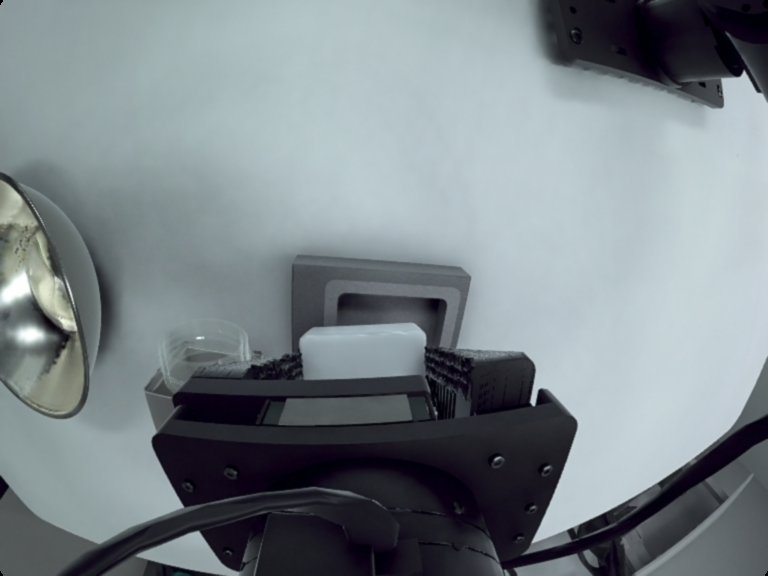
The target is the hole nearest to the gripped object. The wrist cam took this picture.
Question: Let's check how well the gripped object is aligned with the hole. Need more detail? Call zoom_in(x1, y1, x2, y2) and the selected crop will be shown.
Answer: zoom_in(250, 220, 500, 470)
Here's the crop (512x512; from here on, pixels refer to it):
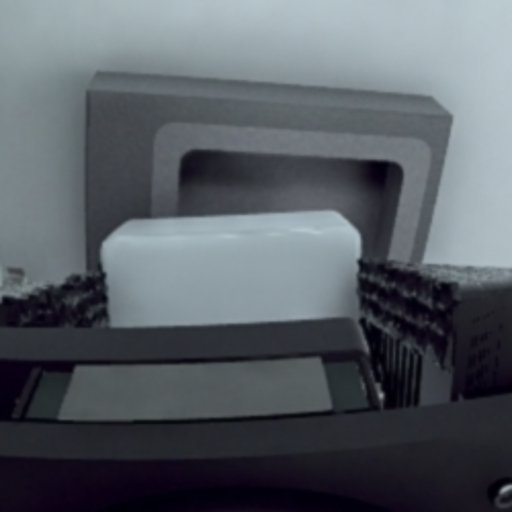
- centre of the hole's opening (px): [283, 256]
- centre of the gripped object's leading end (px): [237, 325]
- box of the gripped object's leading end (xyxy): [117, 209, 350, 428]
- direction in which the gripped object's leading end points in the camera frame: [-0.05, -0.02, 1.00]
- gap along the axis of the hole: 14.5 mm
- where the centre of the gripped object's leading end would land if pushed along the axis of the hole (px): [234, 295]

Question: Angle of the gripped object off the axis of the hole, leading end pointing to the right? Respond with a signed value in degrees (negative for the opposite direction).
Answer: +1

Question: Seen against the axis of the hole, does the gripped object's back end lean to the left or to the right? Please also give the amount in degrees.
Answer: 1° left

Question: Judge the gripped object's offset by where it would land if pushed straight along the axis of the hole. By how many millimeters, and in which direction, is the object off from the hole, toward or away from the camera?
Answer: 10.4 mm away from the camera

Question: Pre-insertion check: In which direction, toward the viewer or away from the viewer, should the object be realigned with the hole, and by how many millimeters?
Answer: Toward the viewer, 10.4 mm

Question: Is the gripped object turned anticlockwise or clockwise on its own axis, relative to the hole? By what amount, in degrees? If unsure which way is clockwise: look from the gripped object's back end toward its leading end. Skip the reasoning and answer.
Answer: 7° anticlockwise

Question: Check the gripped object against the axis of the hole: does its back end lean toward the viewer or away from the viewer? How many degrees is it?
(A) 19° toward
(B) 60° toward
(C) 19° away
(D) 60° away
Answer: A

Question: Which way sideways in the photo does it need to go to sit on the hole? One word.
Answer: right

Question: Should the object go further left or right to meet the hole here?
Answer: right
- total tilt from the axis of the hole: 19°
